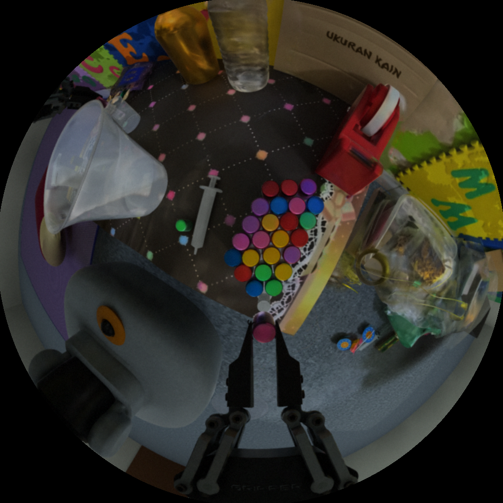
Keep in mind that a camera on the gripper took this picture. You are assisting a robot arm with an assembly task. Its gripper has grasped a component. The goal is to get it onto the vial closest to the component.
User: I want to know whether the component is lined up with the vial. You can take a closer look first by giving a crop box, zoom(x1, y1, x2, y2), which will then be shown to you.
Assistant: zoom(230, 280, 330, 380)
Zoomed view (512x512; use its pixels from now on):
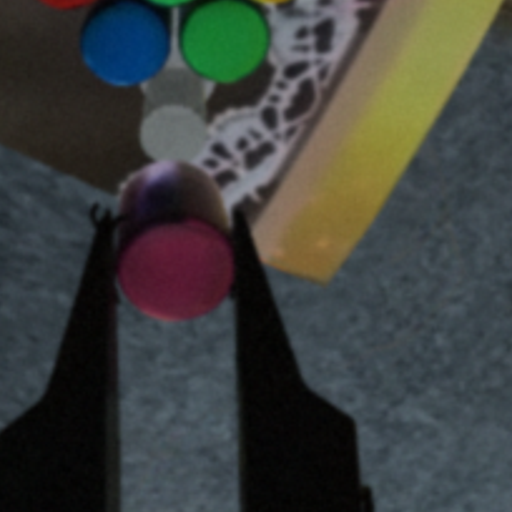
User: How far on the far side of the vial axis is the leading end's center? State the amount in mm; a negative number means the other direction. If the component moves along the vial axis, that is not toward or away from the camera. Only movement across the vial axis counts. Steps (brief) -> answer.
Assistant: Leading end at [171, 208], vial at [173, 135]
Gap along the axis ≈ 25.4 mm
Pushed straight on, it lands at [173, 144]
Its miss has a component of 8.3 px to the far side
Scale that way ≈ 4.82 px/mm
Offset = 8.3 / 4.82 = 1.7 mm
Final answer: 1.7
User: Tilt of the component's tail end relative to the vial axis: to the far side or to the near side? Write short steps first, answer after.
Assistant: If it were straight, the component would be seen about 29° from end-on
It's seen about 23° from end-on
Its tail end leans 29 - 23 = 6° to the near side, so its leading end points to the far side
Final answer: Near side
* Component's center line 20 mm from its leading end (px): [175, 261]
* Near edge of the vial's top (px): [174, 104]
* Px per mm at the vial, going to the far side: 4.8
